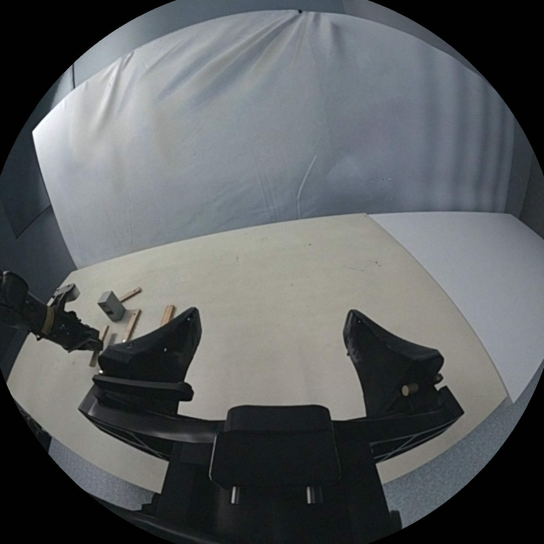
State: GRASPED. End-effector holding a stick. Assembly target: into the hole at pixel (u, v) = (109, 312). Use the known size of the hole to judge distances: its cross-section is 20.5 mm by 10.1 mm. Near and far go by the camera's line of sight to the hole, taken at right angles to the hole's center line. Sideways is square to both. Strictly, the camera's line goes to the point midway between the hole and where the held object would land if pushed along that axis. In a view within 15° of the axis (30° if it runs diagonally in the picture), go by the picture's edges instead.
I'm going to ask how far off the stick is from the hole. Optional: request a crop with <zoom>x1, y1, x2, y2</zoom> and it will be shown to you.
<zoom>70, 270, 170, 370</zoom>
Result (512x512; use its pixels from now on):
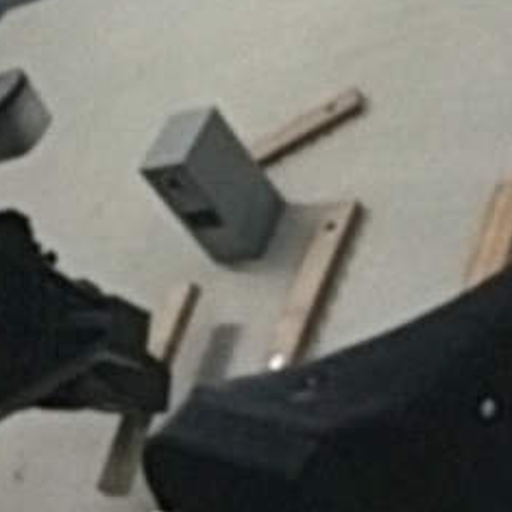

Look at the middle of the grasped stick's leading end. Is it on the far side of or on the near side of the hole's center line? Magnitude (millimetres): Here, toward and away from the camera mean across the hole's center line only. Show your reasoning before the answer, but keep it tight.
Leading end at (187, 287), hole at (203, 219)
Gap along the axis ≈ 33.1 mm
Pushed straight in, it lands at (212, 234)
Its miss has a component of 7.5 px to the far side
Scale that way ≈ 1.03 px/mm
Offset = 7.5 / 1.03 = 7.3 mm
So: far side, 7.3 mm

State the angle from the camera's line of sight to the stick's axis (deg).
62°

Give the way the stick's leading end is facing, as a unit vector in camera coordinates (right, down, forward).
[-0.16, -0.61, 0.78]

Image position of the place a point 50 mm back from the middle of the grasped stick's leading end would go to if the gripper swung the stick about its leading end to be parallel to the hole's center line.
(150, 375)
